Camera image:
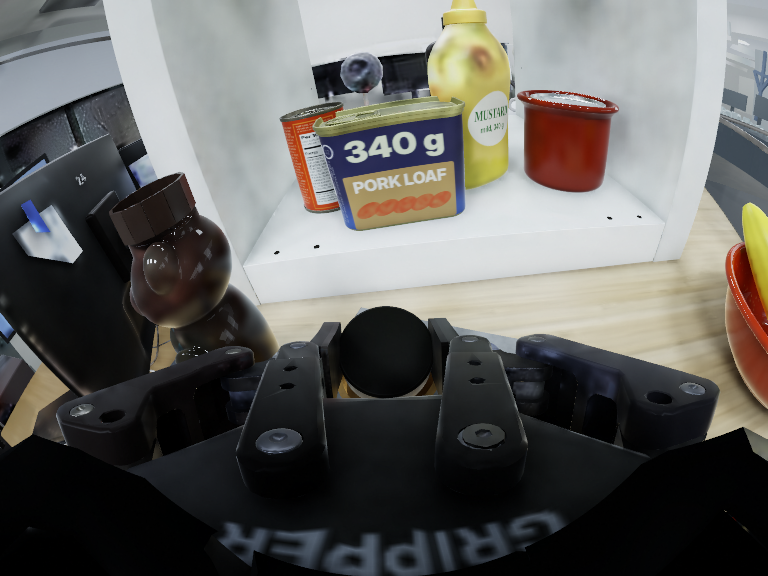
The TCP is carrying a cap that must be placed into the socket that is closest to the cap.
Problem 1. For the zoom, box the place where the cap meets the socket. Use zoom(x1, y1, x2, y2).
zoom(290, 280, 490, 480)
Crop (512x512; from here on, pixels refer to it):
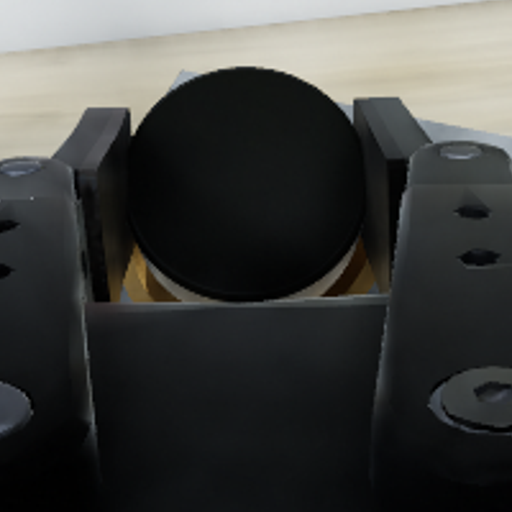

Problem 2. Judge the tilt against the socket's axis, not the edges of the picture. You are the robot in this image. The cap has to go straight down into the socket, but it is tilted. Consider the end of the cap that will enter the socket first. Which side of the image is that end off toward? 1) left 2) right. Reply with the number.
1

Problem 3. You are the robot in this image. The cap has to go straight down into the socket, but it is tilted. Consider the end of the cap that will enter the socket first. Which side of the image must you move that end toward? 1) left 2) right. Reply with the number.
2

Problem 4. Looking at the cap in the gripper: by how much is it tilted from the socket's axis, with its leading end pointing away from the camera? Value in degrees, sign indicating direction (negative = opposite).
+23

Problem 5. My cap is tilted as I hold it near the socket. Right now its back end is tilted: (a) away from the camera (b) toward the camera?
b

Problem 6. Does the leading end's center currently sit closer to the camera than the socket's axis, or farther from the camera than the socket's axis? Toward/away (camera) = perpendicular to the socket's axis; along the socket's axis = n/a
Closer

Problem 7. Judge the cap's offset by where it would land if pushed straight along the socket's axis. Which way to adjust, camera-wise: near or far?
Far.

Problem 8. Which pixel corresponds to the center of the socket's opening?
x=251, y=229

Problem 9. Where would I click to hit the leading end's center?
x=247, y=207

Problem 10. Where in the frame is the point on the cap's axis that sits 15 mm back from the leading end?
x=245, y=180

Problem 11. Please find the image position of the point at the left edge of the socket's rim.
x=133, y=256

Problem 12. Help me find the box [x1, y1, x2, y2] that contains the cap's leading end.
[133, 102, 362, 321]

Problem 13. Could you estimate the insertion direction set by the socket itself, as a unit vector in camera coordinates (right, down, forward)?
[0.15, 0.76, 0.63]

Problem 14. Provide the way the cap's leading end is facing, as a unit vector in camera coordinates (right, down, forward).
[0.03, 0.48, 0.88]

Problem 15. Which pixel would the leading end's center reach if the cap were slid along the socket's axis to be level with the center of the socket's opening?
x=255, y=242
